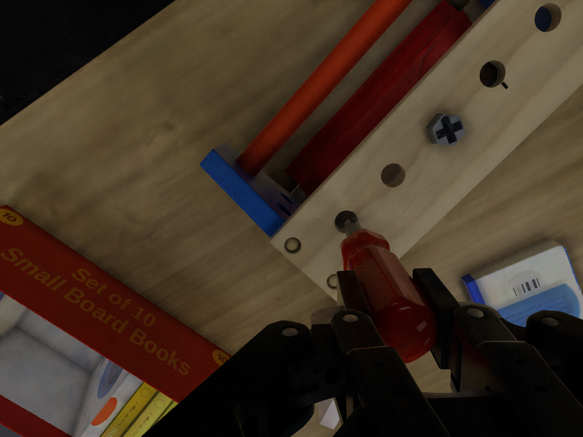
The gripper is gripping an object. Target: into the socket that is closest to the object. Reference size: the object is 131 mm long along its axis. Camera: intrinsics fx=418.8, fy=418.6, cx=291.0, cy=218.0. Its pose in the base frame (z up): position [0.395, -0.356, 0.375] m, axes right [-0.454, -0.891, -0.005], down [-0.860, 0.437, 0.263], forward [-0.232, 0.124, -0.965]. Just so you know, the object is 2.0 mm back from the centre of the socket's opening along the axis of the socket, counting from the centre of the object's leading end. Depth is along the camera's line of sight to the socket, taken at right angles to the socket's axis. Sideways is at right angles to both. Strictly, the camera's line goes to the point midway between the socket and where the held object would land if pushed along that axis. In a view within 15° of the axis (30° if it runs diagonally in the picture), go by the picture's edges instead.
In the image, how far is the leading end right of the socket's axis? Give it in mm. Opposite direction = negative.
1.6

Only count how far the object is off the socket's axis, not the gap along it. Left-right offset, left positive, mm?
-1.6 mm

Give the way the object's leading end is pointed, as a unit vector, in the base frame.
[0.02, 0.00, -1.00]

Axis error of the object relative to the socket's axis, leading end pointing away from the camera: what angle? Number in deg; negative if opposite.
-1

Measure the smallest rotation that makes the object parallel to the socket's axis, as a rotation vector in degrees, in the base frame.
[0, 1, 0]

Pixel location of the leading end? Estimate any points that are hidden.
[349, 222]

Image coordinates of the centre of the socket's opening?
[346, 221]

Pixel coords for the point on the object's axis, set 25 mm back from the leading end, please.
[355, 234]

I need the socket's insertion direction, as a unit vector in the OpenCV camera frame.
[0.00, -0.26, 0.96]

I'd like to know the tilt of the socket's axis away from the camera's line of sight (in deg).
17

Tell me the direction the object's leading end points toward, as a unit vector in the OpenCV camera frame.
[0.00, -0.28, 0.96]

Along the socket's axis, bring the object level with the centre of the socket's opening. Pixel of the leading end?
[349, 221]

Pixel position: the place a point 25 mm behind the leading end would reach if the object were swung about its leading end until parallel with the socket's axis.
[355, 234]

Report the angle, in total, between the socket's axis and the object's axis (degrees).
1
